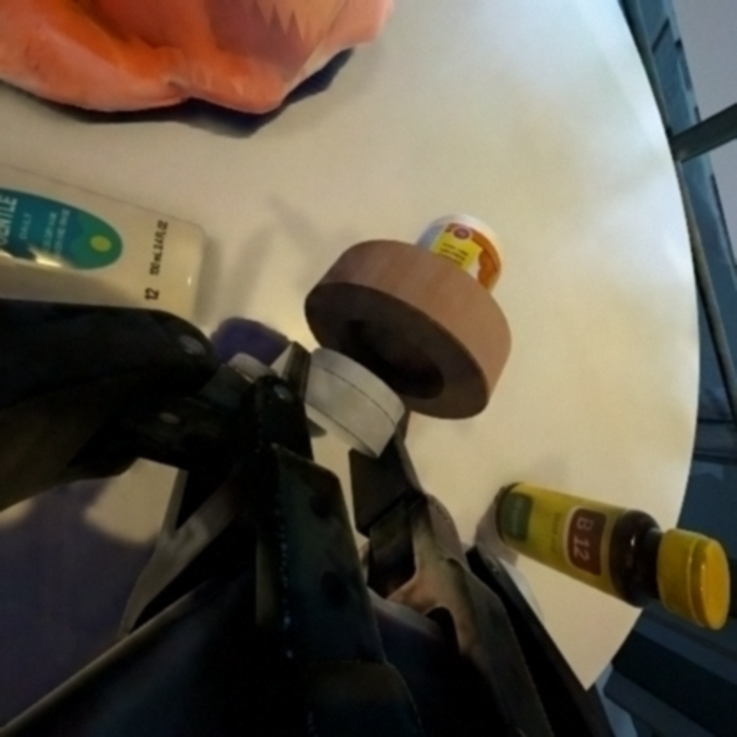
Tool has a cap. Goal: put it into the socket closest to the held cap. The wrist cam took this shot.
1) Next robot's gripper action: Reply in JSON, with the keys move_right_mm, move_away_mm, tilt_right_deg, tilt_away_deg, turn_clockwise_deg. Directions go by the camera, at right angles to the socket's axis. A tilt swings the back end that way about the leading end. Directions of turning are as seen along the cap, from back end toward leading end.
{"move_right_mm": 5.0, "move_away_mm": -2.7, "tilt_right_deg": 2, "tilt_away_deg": -4, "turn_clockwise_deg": 0}

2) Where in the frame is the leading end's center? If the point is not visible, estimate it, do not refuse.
x=357, y=383

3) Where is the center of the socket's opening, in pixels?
x=387, y=363

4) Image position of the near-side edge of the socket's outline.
x=405, y=337

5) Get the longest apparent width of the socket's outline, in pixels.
123 px

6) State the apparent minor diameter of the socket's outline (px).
52 px

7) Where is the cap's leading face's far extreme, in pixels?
x=352, y=393

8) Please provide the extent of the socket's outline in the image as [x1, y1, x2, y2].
[336, 319, 444, 399]

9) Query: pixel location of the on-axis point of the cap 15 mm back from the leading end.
x=332, y=418

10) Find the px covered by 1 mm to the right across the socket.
2.8

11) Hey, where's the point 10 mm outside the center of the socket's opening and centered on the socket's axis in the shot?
x=373, y=385

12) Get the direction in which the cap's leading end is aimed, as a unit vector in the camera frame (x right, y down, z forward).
[0.54, -0.78, 0.31]

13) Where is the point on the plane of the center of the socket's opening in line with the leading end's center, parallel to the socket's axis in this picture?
x=374, y=358

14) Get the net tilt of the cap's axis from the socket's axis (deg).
4°
